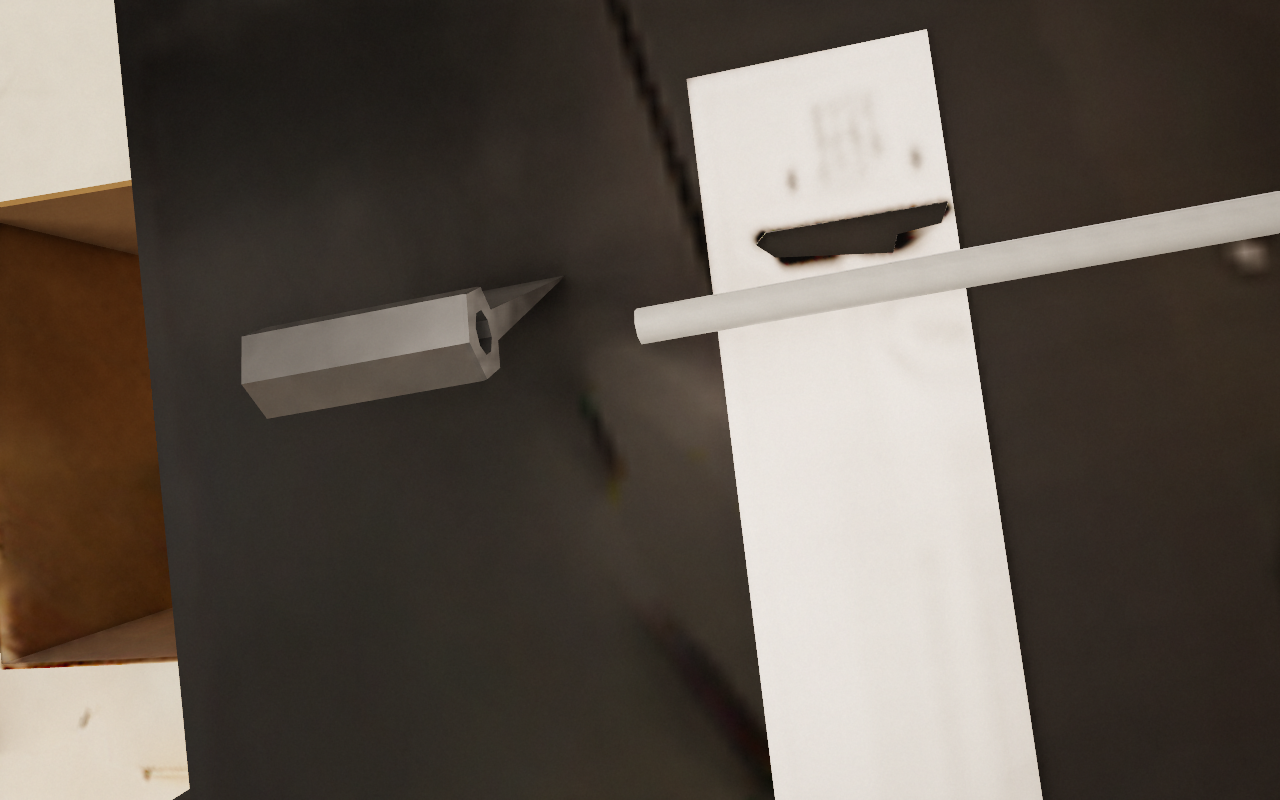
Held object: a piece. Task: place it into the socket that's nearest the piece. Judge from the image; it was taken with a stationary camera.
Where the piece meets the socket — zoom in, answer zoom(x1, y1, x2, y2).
zoom(260, 140, 850, 730)
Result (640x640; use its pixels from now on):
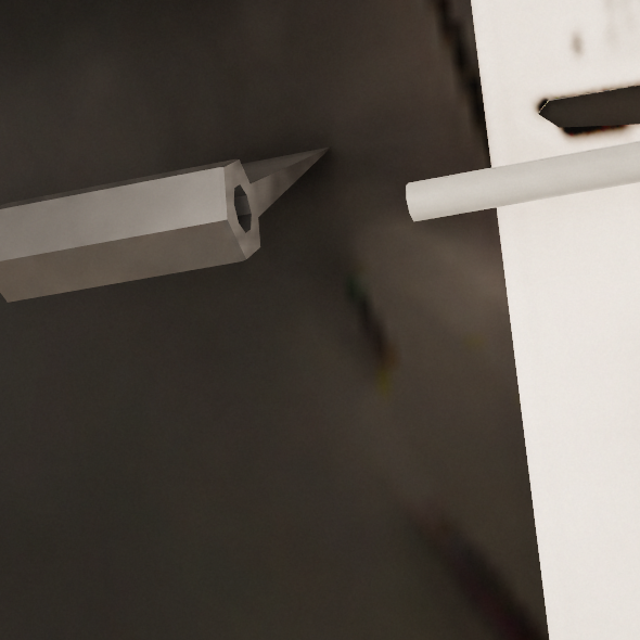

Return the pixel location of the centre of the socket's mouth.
[242, 208]

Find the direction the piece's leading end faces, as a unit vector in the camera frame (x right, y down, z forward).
[-0.96, 0.15, 0.23]

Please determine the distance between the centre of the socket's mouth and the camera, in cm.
13.0 cm

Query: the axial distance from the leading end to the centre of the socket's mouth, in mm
22.8

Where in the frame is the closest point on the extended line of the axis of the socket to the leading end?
[417, 176]

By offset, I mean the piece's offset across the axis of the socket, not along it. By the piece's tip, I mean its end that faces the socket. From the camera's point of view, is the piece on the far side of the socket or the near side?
The near side

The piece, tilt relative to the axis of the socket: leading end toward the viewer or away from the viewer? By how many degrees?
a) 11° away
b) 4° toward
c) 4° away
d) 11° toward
c

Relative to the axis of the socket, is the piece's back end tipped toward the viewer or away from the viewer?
Toward
